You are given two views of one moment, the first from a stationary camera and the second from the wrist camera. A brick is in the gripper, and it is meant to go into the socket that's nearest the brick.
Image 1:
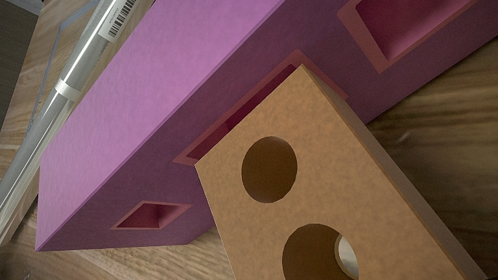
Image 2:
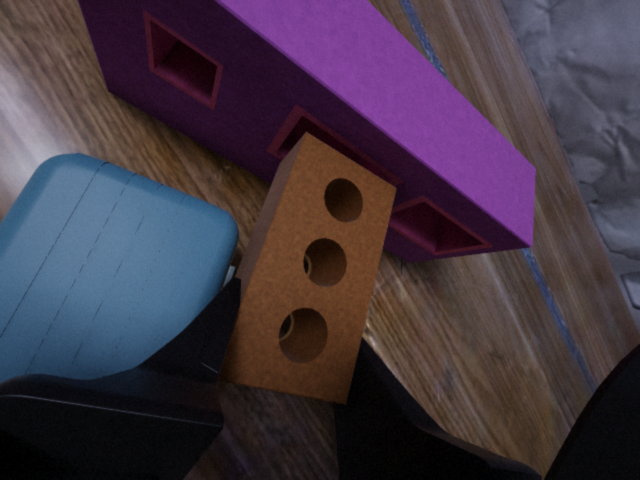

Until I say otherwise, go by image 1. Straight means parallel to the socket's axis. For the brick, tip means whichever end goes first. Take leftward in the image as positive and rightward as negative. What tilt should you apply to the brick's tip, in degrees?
-4°
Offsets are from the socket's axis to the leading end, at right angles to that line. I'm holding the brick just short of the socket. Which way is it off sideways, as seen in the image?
Right.
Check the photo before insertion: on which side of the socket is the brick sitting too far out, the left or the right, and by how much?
The right, 2.6 mm
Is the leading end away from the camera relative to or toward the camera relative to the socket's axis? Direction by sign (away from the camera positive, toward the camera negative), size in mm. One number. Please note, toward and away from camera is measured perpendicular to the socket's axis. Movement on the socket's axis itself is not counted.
-3.1
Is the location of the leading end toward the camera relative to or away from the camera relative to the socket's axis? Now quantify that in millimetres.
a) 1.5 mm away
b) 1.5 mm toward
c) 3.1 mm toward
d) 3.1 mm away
c
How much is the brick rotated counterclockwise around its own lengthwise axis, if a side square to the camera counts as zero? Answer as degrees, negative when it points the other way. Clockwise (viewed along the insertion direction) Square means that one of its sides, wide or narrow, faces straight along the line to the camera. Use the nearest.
22
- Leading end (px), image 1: (270, 130)
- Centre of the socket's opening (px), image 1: (262, 128)
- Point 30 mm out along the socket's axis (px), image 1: (293, 196)
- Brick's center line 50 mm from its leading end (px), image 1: (345, 262)
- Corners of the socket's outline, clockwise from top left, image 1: (185, 156), (290, 63), (336, 101), (243, 170)
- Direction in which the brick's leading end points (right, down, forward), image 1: [-0.39, -0.76, 0.52]
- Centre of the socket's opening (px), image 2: (331, 165)
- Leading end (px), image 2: (336, 175)
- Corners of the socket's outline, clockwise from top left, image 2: (302, 115), (392, 179), (352, 200), (275, 152)
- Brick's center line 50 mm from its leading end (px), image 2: (307, 267)
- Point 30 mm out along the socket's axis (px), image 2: (313, 214)
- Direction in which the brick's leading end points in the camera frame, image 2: [0.28, -0.91, 0.29]
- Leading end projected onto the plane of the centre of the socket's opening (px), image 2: (339, 167)
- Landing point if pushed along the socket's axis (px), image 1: (266, 121)
